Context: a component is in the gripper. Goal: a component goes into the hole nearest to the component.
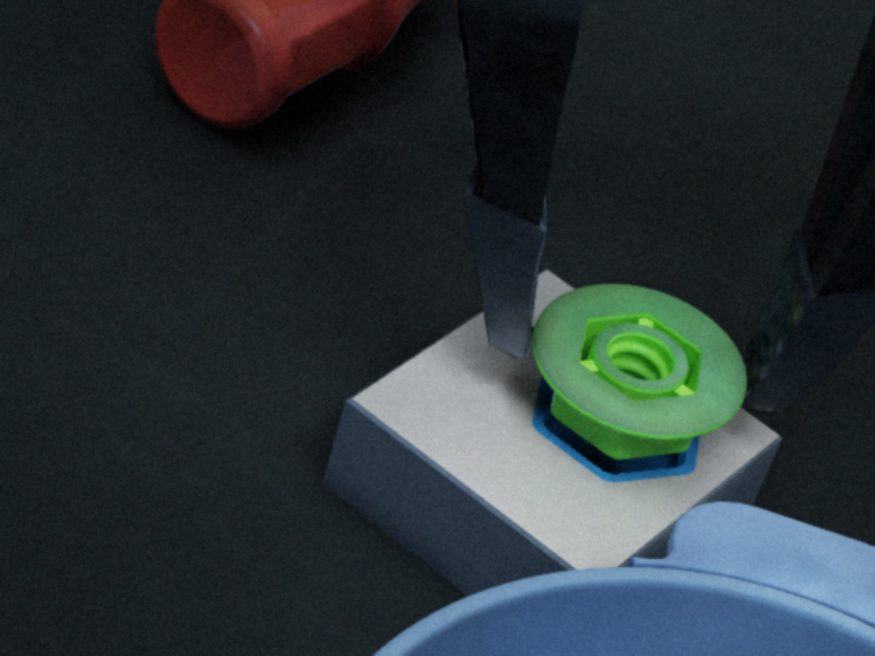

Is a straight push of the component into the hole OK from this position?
Yes. It's lined up and straight, so slide it straight in.
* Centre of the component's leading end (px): [623, 407]
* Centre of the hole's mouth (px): [618, 418]
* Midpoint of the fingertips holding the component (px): [629, 384]
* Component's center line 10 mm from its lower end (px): [638, 364]
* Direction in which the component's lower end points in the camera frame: [-0.21, 0.73, 0.65]
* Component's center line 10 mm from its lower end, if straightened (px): [639, 364]
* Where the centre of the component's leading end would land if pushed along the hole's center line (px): [618, 419]
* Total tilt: 1 deg
